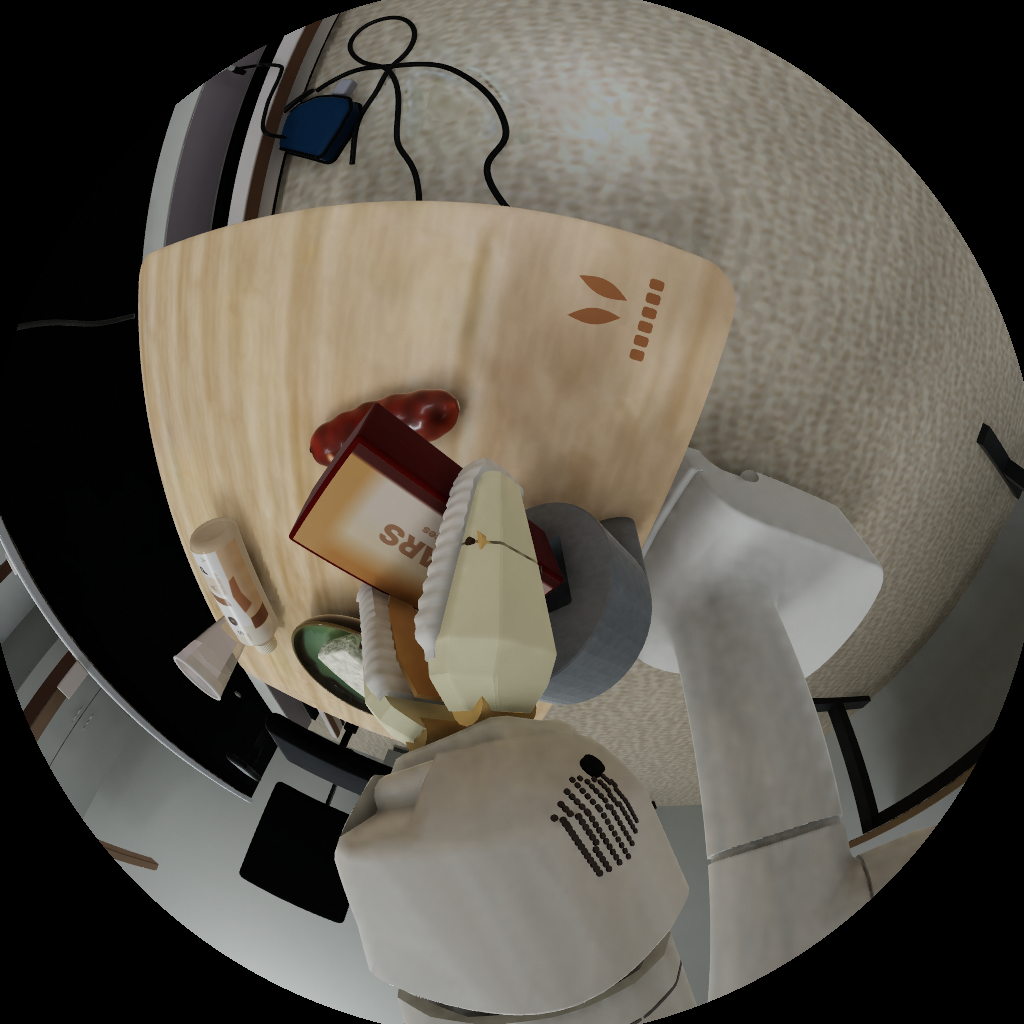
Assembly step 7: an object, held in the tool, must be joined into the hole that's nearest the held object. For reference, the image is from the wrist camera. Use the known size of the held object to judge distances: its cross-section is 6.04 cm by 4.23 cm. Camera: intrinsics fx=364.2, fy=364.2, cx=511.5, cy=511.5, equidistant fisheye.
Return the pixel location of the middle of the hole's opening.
(519, 589)
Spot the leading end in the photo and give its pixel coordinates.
(515, 587)
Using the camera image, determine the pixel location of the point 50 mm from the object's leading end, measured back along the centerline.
(446, 544)
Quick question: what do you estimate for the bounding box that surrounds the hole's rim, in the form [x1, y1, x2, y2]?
[479, 534, 572, 641]
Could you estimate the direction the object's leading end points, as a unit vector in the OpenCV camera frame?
[0.69, 0.53, 0.50]
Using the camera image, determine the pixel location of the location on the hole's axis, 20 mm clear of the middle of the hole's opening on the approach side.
(496, 575)
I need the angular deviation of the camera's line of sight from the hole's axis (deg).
47 degrees
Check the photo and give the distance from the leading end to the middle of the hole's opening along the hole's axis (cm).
0.3 cm
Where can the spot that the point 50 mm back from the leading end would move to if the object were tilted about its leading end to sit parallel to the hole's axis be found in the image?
(449, 547)
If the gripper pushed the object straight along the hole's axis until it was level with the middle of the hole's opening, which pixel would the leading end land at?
(519, 589)
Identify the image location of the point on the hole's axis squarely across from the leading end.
(515, 587)
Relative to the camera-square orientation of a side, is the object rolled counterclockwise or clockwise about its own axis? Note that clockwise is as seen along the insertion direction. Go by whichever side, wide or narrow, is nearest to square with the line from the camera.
Clockwise
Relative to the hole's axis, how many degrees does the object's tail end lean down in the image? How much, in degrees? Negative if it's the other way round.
0
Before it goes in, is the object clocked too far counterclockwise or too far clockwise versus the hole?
counterclockwise
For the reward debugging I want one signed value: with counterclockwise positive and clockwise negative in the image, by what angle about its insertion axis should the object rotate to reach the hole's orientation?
-12°
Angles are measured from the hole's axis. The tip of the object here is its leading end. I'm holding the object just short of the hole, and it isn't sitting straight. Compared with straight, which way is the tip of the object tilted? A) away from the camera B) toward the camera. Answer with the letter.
B
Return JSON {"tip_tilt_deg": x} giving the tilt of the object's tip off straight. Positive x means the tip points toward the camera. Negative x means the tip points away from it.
{"tip_tilt_deg": 5}
